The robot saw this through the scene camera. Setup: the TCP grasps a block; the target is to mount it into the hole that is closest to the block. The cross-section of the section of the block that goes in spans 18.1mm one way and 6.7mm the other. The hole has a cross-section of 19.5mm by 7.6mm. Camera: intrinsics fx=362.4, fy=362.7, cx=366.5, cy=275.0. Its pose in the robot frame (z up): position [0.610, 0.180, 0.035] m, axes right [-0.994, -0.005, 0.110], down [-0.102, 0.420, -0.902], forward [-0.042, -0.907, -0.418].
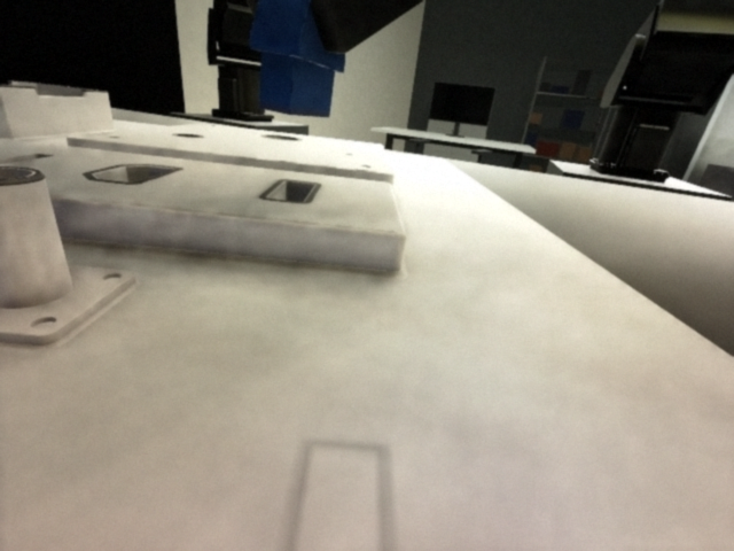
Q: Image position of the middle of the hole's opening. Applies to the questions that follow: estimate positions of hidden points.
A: [293, 190]
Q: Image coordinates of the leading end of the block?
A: [297, 113]
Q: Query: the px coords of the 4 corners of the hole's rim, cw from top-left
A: [266, 197], [285, 180], [314, 184], [302, 201]
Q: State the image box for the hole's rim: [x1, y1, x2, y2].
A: [266, 180, 314, 201]
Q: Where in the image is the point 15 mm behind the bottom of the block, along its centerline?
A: [304, 28]
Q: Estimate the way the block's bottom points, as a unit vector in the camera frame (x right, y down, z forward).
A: [-0.17, 0.89, 0.42]
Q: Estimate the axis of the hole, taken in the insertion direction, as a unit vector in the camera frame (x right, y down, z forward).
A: [-0.11, 0.90, 0.42]
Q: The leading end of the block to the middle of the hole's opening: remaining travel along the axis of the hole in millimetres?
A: 16.8 mm
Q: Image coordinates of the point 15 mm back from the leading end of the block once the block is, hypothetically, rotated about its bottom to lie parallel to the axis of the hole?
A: [299, 28]
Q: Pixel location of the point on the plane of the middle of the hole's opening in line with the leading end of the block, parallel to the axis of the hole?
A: [295, 193]
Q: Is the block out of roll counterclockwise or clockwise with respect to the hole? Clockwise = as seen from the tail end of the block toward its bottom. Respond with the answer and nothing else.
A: clockwise
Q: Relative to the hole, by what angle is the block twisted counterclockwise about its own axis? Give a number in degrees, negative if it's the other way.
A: -18.4
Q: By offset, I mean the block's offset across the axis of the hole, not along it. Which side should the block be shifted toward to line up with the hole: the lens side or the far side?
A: the far side
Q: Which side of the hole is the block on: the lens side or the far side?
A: the lens side
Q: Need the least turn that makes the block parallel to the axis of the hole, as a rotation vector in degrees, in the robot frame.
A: [0, 4, 0]
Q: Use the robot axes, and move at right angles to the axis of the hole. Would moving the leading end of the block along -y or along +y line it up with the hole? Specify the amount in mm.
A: -y, 3.2 mm
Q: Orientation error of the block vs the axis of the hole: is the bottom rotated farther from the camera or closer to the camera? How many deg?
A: farther, 1.0°
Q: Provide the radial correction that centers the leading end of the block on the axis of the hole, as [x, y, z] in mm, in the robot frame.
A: [1.0, -3.2, 0.0]
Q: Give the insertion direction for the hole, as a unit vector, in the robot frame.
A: [0.00, 0.00, -1.00]
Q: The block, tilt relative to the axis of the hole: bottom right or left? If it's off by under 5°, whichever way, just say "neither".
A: neither
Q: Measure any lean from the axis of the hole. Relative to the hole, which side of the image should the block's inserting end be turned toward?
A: Right
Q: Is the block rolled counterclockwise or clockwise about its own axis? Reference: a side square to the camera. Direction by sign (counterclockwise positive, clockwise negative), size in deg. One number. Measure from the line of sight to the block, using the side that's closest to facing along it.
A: -28.4
